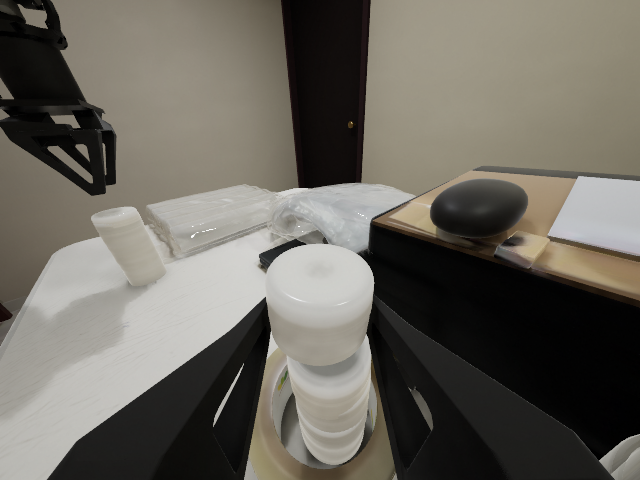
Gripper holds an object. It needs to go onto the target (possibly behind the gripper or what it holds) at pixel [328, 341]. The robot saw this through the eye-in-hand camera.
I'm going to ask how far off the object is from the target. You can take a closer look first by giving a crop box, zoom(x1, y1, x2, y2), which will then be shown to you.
zoom(200, 200, 420, 420)
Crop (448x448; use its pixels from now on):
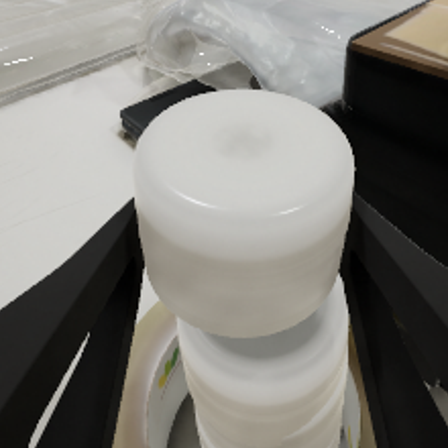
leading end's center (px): x=242, y=238
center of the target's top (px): x=261, y=289
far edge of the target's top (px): x=256, y=225
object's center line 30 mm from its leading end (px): x=243, y=154
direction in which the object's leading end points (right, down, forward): [-0.01, 0.87, 0.49]
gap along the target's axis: 2.2 cm
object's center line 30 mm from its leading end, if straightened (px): x=236, y=152
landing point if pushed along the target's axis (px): x=245, y=289

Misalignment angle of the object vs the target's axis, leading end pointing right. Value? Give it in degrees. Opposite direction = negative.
-3

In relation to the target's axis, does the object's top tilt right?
yes
